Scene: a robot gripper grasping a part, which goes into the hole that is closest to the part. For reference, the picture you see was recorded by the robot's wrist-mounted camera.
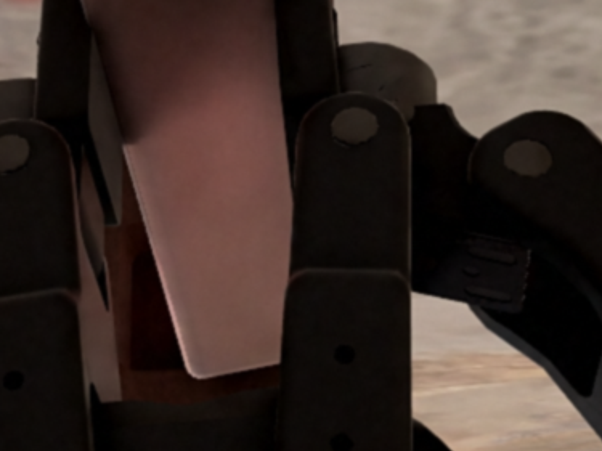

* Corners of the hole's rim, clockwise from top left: (119, 222), (266, 218), (269, 366), (117, 371)
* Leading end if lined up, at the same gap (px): (190, 286)

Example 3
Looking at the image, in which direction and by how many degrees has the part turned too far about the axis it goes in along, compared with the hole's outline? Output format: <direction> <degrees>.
counterclockwise 9.6

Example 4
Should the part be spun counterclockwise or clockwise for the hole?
Clockwise
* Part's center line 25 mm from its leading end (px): (229, 224)

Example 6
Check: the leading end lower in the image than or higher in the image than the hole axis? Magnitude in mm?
Lower, 3.9 mm
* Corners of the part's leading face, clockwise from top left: (170, 263), (300, 238), (327, 354), (188, 382)
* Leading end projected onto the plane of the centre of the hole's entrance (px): (247, 314)
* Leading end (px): (246, 307)

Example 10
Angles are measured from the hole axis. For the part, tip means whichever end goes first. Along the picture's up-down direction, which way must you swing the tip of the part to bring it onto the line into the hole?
Upward

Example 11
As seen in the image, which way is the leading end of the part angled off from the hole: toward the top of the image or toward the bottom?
bottom
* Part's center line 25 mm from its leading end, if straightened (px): (239, 268)

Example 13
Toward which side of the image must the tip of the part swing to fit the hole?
Left

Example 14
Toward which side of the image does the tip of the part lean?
Right
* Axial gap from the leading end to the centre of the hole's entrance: 4.8 mm

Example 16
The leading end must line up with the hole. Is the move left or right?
Left

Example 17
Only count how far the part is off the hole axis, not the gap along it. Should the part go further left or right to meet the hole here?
left
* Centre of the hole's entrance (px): (193, 293)
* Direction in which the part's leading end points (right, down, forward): [0.06, 0.61, 0.79]
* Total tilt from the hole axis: 18.4°
